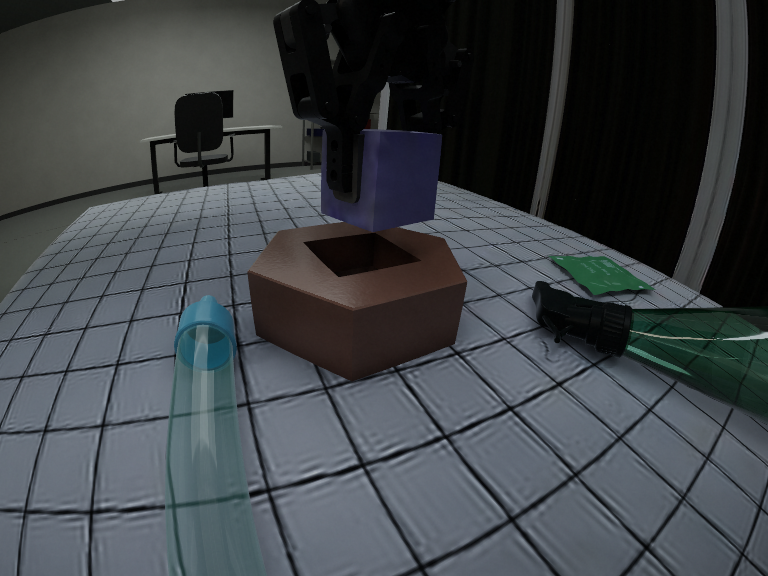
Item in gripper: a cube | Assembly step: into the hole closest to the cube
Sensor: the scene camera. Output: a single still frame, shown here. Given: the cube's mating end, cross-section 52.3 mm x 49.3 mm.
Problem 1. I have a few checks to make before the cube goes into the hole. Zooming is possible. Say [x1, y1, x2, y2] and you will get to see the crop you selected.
[300, 100, 540, 340]
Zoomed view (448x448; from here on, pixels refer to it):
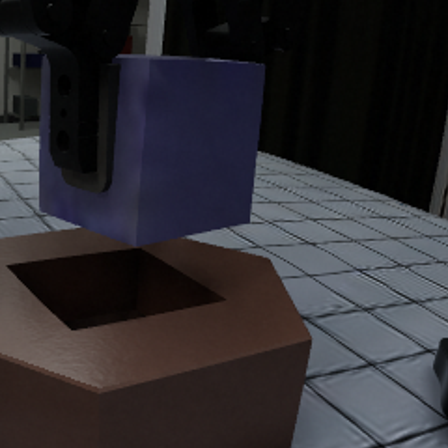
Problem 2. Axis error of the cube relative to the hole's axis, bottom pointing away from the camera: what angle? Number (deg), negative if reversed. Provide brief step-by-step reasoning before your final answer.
If it were straight, the cube would be seen about 74° from end-on
It's seen about 76° from end-on
Its rear end leans 76 - 74 = 2° away from the camera, so its bottom points towards the camera
Final answer: -2
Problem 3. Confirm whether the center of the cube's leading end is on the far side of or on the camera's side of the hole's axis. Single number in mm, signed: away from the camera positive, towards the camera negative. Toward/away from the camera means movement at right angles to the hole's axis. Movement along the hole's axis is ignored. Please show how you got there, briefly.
Bottom at [142, 216], hole at [110, 281]
Gap along the axis ≈ 21.4 mm
Pushed straight in, it lands at [139, 276]
Its miss has a component of 6.8 px away from the camera
Scale that way ≈ 1.08 px/mm
Offset = 6.8 / 1.08 = 6.3 mm
Final answer: +6.3
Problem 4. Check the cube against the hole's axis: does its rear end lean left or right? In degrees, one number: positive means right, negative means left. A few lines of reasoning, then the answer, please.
Bottom at [142, 216]
50 mm back along its center line: [147, 63]
If it were straight, that would be at [152, 64]
The difference has a component of 4.1 px left
At about 3.23 px/mm, that's 4.1 / 3.23 = 1.3 mm
Its rear end leans asin(1.3 / 50) = 1° that way, so its bottom points right
Final answer: -1
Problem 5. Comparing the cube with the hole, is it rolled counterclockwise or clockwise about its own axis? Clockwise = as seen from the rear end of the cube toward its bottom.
Counterclockwise
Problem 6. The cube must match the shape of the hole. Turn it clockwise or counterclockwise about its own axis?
Clockwise
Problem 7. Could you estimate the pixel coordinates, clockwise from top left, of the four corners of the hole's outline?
[3, 265], [138, 246], [228, 300], [71, 331]
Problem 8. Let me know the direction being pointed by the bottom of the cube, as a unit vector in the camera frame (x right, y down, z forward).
[-0.04, 0.90, 0.44]
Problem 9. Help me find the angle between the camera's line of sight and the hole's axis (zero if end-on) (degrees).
68
